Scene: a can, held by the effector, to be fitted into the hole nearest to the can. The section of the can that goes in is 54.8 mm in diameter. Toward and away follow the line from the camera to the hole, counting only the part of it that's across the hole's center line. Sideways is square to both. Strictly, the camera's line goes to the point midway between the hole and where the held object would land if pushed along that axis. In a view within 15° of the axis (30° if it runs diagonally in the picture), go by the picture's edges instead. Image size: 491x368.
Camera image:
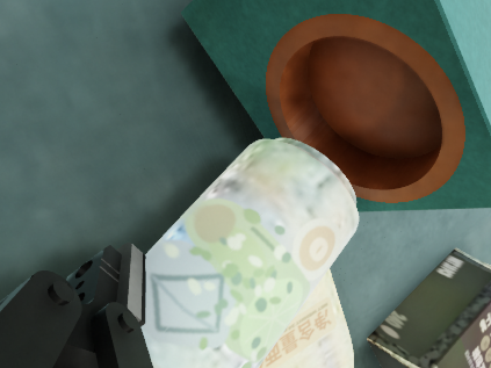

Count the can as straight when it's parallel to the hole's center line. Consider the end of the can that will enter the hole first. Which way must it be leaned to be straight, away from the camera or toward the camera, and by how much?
Away from the camera, 9°
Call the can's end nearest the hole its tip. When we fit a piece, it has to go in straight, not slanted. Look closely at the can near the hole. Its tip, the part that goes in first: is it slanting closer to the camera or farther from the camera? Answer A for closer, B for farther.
A
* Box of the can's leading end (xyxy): [267, 136, 357, 214]
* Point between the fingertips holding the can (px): [173, 320]
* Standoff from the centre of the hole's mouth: 5.4 mm
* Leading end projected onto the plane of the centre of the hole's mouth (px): [317, 169]
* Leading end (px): [310, 177]
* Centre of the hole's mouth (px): [352, 122]
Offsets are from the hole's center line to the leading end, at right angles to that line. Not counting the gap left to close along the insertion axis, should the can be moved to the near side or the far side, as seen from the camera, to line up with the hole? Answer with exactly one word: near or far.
near
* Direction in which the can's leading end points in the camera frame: [0.61, -0.71, 0.35]
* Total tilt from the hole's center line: 9°
